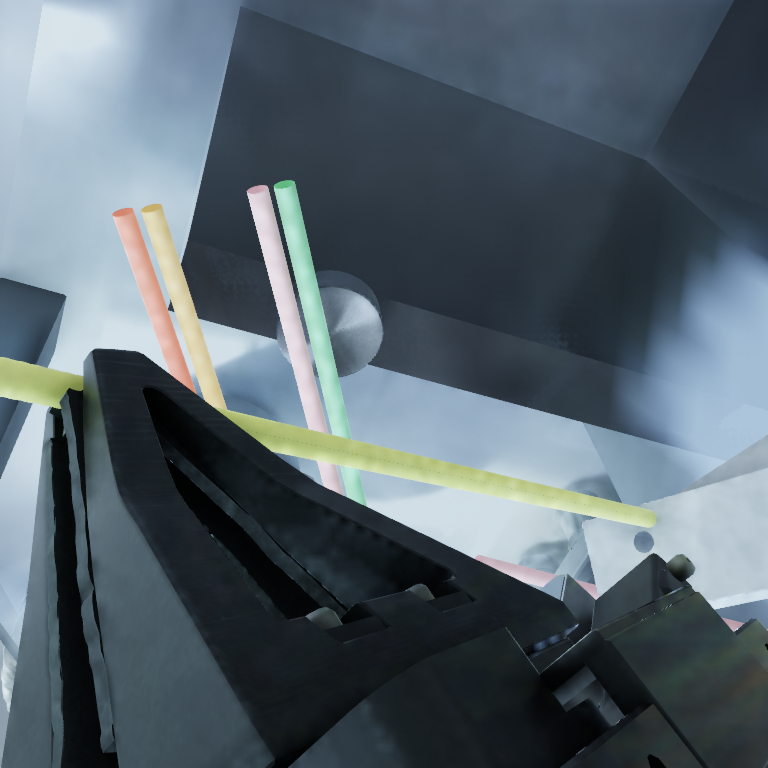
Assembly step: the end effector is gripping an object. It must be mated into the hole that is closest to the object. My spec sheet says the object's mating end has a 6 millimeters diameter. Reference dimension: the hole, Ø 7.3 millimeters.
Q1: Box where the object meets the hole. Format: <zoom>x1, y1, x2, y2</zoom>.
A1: <zoom>590, 430, 720, 560</zoom>
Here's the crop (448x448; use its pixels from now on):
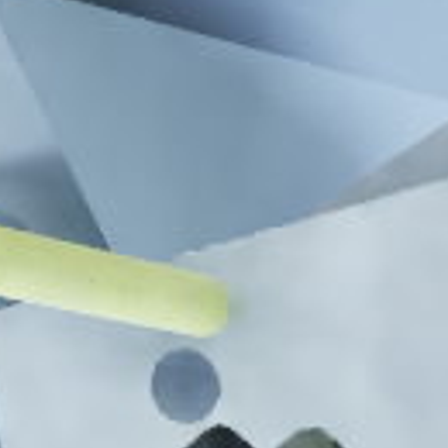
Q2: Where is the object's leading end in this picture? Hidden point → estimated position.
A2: (200, 305)
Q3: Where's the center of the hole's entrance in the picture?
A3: (185, 386)
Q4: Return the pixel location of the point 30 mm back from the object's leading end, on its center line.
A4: (48, 272)
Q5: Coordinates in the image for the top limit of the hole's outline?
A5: (189, 348)
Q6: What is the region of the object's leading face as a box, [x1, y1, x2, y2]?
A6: [171, 274, 229, 336]
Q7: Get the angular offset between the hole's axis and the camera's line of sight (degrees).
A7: 25 deg
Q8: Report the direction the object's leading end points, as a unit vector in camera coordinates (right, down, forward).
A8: [0.67, 0.21, 0.71]
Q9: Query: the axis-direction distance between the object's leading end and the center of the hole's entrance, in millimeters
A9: 4.4 mm
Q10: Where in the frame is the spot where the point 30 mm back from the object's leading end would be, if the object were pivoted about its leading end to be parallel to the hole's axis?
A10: (50, 278)
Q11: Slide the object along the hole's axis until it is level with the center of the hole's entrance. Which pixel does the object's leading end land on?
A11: (220, 308)
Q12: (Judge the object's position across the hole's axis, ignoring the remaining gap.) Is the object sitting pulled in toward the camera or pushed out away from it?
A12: Pulled in toward the camera, 2.6 mm.
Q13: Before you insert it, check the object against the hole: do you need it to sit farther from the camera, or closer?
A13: Farther
